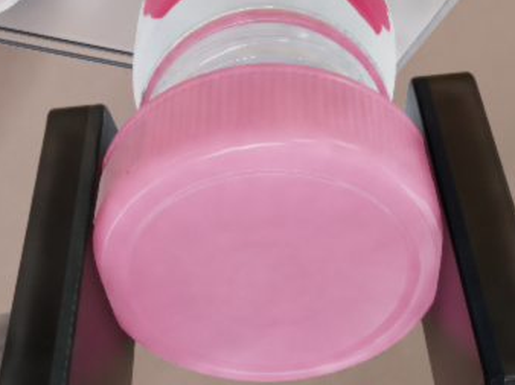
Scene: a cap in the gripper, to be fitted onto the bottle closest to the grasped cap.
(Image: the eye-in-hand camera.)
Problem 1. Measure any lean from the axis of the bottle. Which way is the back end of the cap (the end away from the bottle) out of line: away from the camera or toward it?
Away from the camera

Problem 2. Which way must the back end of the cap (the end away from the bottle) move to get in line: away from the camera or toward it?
Toward it

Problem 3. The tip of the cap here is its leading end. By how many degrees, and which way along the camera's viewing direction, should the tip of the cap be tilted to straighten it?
15° away from the camera
